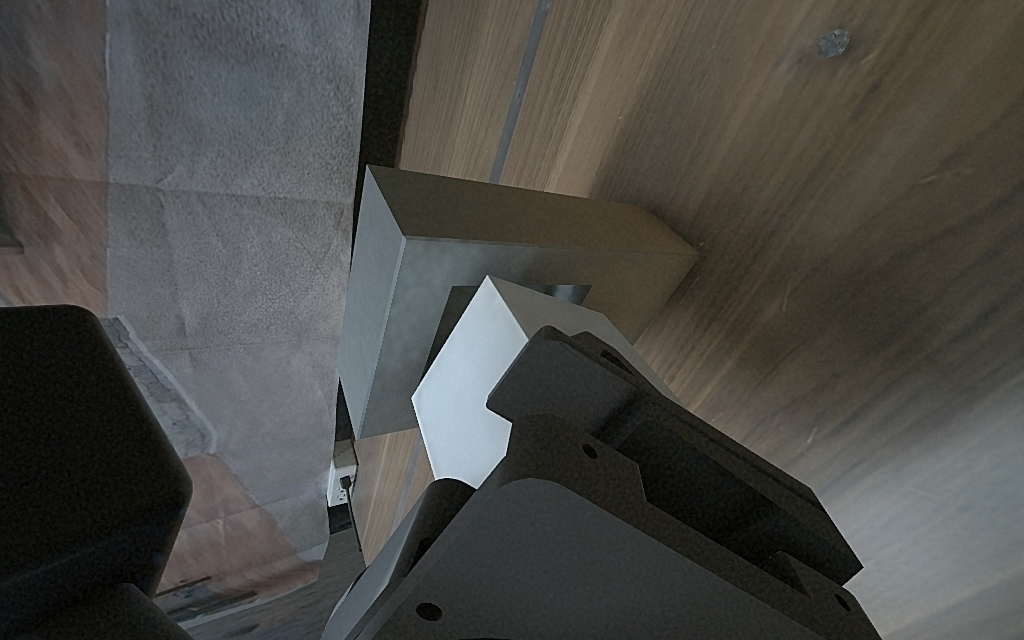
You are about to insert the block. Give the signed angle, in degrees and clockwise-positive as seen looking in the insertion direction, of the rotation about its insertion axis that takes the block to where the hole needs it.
-14.3°
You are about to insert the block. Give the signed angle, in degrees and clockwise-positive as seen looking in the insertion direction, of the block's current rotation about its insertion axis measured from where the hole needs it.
+14.3°
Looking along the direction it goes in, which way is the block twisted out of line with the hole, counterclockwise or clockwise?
It's twisted 14.3° clockwise out of line.
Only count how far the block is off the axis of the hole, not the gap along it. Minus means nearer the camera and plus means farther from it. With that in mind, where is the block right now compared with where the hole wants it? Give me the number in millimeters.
-6 mm
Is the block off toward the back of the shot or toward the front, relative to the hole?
Toward the front
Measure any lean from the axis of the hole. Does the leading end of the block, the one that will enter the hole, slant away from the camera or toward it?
away
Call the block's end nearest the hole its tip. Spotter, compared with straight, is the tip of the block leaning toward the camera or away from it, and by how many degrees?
Away from the camera, 7.3°
